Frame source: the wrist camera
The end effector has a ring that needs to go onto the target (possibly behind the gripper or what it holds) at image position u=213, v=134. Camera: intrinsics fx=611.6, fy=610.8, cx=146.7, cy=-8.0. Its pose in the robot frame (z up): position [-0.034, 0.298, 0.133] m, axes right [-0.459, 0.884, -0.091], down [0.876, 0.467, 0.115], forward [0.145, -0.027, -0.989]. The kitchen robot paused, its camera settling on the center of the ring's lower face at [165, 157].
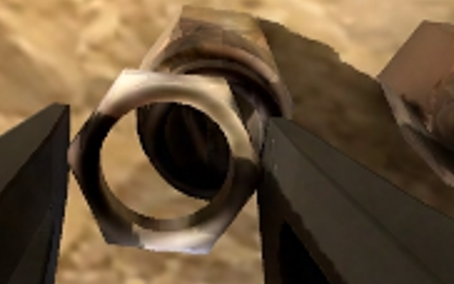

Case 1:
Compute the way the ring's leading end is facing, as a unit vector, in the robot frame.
[0.05, -0.07, -1.00]
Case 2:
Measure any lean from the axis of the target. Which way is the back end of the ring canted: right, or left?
It's canted right.
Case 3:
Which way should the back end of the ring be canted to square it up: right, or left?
It should be canted left.
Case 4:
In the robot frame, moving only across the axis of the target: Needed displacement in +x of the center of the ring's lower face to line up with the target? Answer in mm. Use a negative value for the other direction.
-5.6
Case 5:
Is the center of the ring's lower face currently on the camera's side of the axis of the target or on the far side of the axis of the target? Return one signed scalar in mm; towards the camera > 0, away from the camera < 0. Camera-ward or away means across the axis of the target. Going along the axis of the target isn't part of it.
-3.0
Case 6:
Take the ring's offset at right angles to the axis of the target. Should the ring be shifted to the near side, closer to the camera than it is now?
Yes
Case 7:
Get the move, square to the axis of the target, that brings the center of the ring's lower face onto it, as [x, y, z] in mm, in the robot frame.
[-5.6, 5.1, 0.0]
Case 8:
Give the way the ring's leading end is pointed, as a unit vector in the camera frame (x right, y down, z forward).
[0.00, -0.10, 0.99]
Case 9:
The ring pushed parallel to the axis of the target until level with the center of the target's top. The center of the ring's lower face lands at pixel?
[166, 149]
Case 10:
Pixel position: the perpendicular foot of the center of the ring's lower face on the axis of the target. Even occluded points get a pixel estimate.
[214, 141]
